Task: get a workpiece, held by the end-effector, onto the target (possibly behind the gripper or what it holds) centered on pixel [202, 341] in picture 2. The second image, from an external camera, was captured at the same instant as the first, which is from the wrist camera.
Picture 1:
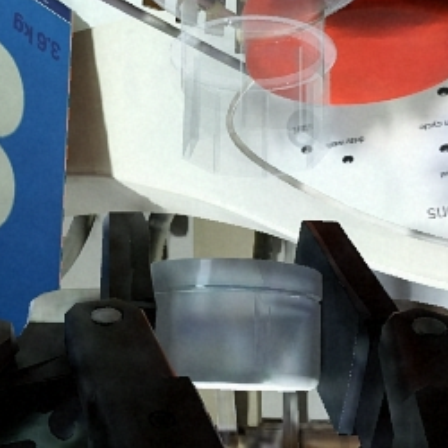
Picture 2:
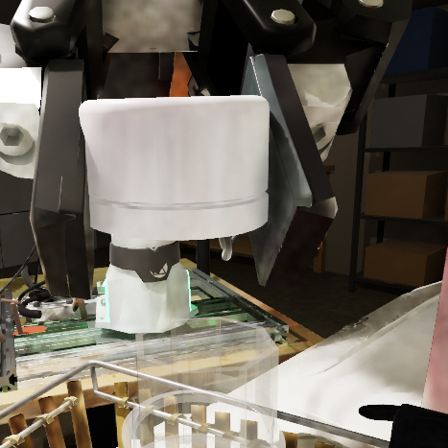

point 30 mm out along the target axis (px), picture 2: (200, 173)
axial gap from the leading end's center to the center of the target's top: 23 mm
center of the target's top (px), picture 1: (253, 154)
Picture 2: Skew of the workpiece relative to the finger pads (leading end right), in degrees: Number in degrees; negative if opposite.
1
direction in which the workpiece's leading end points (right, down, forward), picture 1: [0.05, -0.98, 0.18]
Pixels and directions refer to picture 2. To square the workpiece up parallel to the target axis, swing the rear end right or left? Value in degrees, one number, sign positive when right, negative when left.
-1
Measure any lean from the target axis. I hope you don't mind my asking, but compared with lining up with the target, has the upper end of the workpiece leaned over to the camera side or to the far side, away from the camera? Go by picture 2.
Camera side
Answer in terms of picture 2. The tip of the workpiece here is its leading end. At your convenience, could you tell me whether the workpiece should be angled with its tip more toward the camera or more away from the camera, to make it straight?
Toward
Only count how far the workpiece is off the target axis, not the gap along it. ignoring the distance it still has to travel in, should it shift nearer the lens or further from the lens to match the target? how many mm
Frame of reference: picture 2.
nearer the lens, 1 mm
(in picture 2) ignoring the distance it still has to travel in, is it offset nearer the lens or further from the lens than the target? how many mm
further from the lens, 1 mm
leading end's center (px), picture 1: (229, 273)
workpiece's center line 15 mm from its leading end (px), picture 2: (173, 126)
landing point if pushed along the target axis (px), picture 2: (177, 338)
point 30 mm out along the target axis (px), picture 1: (251, 318)
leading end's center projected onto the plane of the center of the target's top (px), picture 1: (231, 149)
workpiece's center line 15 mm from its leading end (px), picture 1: (227, 360)
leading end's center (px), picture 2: (174, 216)
